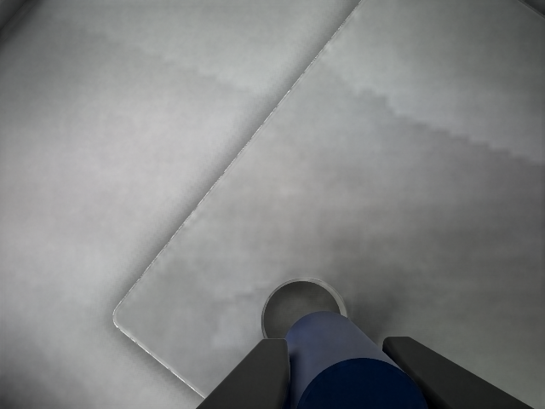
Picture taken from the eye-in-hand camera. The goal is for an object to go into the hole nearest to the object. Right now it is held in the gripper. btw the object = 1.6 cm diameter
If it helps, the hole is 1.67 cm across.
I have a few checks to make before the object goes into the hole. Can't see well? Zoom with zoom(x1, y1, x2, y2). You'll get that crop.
zoom(190, 189, 410, 409)
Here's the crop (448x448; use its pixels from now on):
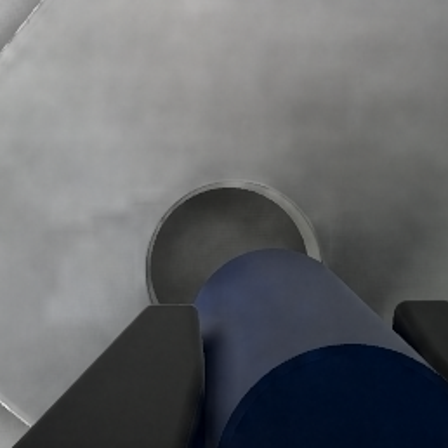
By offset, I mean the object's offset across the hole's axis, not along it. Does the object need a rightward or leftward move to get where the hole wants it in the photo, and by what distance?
Leftward, 3.5 mm
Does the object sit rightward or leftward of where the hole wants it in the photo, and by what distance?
Rightward, 3.5 mm
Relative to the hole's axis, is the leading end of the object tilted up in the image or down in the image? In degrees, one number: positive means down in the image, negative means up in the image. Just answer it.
-6
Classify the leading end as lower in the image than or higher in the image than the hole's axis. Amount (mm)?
Lower, 5.9 mm
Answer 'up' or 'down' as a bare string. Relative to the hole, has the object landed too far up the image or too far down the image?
down
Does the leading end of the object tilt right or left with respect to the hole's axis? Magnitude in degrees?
Left, 1°
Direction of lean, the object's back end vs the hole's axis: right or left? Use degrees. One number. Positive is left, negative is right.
-1
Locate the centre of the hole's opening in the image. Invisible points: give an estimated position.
(234, 269)
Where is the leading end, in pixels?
(273, 334)
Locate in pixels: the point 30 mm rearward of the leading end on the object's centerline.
(312, 409)
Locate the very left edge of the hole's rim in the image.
(145, 269)
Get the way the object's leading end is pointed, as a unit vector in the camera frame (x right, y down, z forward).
[-0.01, 0.05, 1.00]
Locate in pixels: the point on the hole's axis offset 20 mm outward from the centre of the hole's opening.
(243, 274)
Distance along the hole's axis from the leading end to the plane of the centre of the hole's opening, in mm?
Can't tell exactly from nearly end-on: about 0 to 7 mm. A look from the side would settle it.
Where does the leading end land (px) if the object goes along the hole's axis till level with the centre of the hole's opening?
(271, 332)
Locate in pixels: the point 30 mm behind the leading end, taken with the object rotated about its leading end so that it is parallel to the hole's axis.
(301, 362)
